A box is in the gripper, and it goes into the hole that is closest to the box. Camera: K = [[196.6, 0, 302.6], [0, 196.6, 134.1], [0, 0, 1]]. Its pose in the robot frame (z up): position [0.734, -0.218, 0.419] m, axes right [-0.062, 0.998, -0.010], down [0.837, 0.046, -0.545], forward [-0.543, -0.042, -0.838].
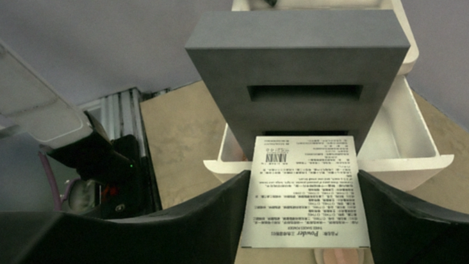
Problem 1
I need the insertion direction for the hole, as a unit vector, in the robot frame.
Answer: [-1.00, -0.06, 0.00]
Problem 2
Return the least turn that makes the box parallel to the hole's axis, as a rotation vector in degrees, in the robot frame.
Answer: [0, -1, 0]
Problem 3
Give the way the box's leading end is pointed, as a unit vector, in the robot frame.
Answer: [-1.00, -0.06, 0.02]
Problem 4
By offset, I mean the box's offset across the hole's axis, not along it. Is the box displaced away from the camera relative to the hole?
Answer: No
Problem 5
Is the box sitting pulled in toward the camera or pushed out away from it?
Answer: Pulled in toward the camera, 15 mm.
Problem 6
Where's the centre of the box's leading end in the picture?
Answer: (304, 140)
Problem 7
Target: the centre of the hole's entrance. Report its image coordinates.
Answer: (305, 135)
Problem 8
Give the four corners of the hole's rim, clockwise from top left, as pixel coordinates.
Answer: (261, 131), (348, 130), (345, 140), (264, 140)
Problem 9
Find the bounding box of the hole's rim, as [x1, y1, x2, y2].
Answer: [261, 130, 348, 140]
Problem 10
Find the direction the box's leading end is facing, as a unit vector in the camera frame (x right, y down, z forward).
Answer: [0.00, -0.85, 0.53]
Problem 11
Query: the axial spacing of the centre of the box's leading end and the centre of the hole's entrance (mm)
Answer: 14
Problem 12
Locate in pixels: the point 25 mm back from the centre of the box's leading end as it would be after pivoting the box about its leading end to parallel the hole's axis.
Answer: (304, 168)
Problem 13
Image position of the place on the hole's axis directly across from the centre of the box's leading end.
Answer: (305, 149)
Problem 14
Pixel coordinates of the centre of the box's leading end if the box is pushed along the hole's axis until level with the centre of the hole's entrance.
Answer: (304, 126)
